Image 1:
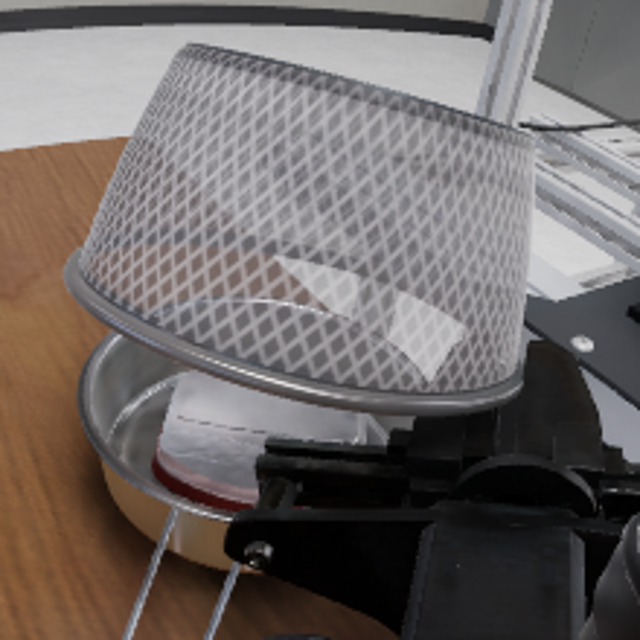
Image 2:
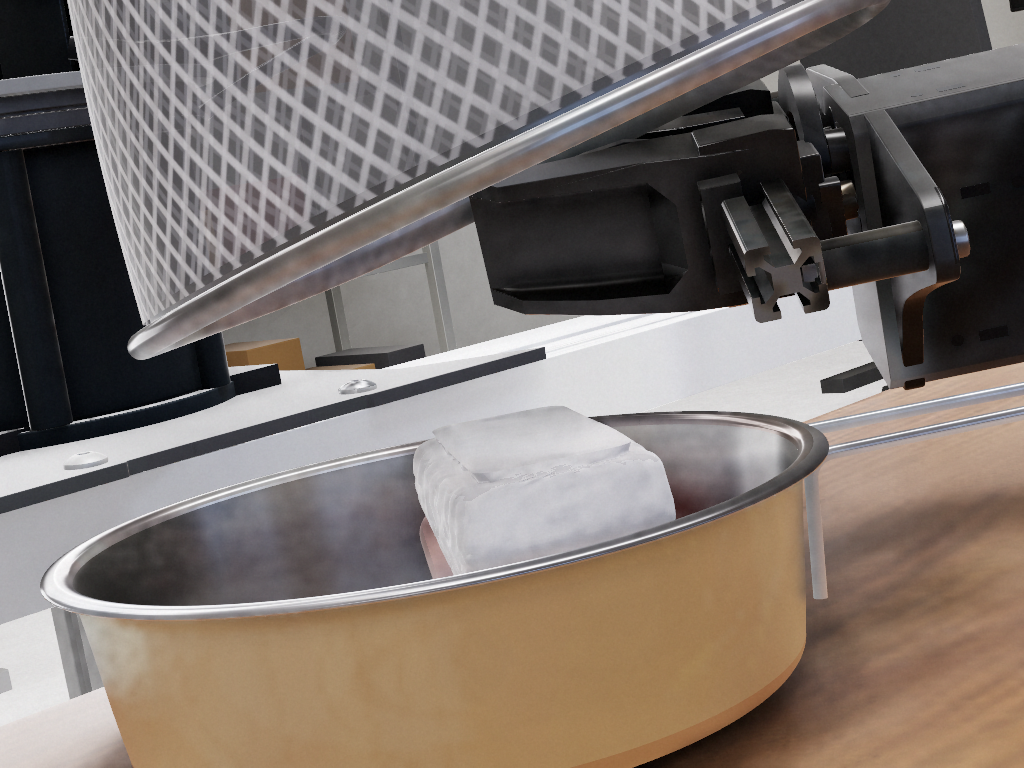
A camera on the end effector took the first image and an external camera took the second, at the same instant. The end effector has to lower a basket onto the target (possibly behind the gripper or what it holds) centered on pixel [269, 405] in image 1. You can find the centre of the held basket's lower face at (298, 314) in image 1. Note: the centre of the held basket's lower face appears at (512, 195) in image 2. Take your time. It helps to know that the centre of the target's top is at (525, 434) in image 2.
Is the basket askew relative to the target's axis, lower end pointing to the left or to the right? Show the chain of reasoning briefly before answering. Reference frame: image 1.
Lower end at (298, 314)
50 mm back along its center line: (354, 108)
If it were straight, that would be at (334, 113)
The difference has a component of 20.1 px to the right
At about 4.61 px/mm, that's 20.1 / 4.61 = 4.4 mm
Its back end leans asin(4.4 / 50) = 5° that way, so its lower end points to the left
So: left
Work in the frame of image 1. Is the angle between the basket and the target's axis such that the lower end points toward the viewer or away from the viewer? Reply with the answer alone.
toward
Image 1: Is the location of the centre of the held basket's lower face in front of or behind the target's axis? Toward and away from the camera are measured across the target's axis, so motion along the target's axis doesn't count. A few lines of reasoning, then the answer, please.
Image 1: lower end at (298, 314), target at (269, 405)
Image 2: lower end at (512, 195), target at (525, 434)
Let g be the gap along the axis, d the offset away from image 1's camera, and s the offset to the right in image 1
s ≈ 3.9 mm
In image 1 it looks 22.5 mm out along the axis: 0.79 g + 0.62 d - 0.01 s = 22.5
In image 2 it looks 3.9 mm across the axis (right is positive): -0.99 d - 0.14 s = 3.9
Solving: g = 32.1 mm, d = -4.5 mm
So: in front
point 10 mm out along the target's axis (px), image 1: (273, 375)
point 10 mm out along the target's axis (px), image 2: (512, 362)
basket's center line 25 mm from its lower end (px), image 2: (433, 27)
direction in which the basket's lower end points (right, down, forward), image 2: [0.43, 0.90, 0.07]
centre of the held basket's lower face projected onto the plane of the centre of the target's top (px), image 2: (551, 424)
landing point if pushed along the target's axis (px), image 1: (282, 418)
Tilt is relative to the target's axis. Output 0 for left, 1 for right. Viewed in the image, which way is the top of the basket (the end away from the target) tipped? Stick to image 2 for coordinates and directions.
0
